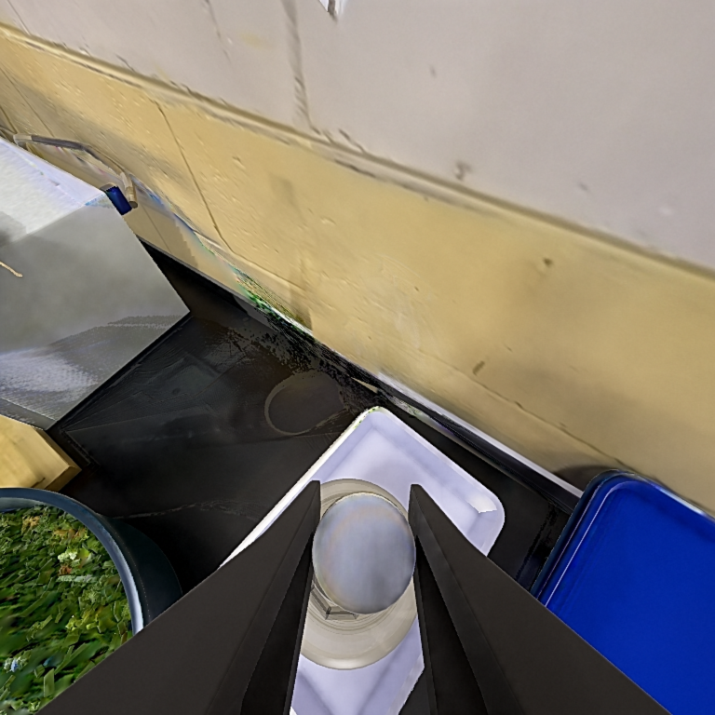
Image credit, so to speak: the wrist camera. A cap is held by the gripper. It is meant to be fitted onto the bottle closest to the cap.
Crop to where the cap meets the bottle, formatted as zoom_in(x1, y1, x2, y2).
zoom_in(230, 440, 470, 680)
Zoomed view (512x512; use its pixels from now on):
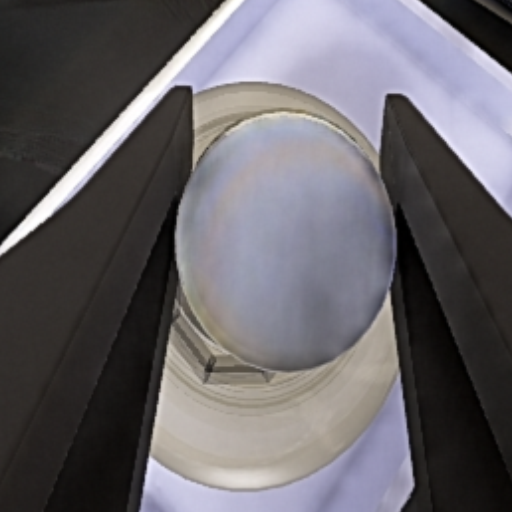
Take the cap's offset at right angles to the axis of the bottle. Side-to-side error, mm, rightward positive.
7.5 mm
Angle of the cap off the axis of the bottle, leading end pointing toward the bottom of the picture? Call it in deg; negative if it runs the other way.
-4
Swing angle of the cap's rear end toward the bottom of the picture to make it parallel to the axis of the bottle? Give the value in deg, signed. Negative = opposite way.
-4
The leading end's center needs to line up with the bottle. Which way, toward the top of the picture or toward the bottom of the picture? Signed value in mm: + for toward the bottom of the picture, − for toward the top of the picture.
9.1
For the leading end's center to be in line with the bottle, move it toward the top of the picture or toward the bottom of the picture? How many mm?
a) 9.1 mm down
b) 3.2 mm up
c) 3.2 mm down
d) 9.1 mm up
a
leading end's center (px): (284, 222)
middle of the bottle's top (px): (237, 287)
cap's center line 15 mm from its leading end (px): (285, 231)
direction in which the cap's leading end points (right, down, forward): [0.01, 0.45, 0.89]
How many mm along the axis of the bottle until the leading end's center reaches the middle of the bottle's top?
Can't tell exactly from nearly end-on: roughly 0 to 14 mm. A side view would help.
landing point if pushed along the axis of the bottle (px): (283, 221)
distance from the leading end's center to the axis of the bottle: 11.8 mm
